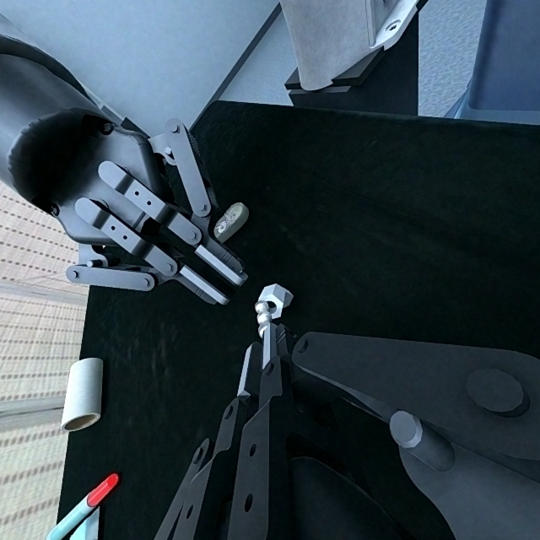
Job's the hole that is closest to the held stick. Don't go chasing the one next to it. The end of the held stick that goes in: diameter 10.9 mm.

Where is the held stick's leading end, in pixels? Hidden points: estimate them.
(261, 305)
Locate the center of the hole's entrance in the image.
(269, 307)
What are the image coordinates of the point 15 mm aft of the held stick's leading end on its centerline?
(264, 316)
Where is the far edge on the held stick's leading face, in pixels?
(259, 311)
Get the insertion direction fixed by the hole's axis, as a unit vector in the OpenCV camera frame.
[0.12, -0.20, 0.97]
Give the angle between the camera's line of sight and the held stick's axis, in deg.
32
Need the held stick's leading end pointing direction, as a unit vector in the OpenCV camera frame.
[-0.17, -0.35, 0.92]
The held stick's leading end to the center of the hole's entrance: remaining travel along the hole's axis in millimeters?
2.0 mm
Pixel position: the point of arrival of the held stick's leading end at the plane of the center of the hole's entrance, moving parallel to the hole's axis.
(261, 304)
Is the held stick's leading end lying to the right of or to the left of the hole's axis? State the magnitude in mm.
6.9 mm left
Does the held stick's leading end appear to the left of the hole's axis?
yes
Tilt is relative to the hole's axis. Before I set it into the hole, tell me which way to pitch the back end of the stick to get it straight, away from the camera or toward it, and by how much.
Toward the camera by 3°
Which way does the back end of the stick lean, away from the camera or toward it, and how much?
Away from the camera, 3 degrees.
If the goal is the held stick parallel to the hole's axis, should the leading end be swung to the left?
no
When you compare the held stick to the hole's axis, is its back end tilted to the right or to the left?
right
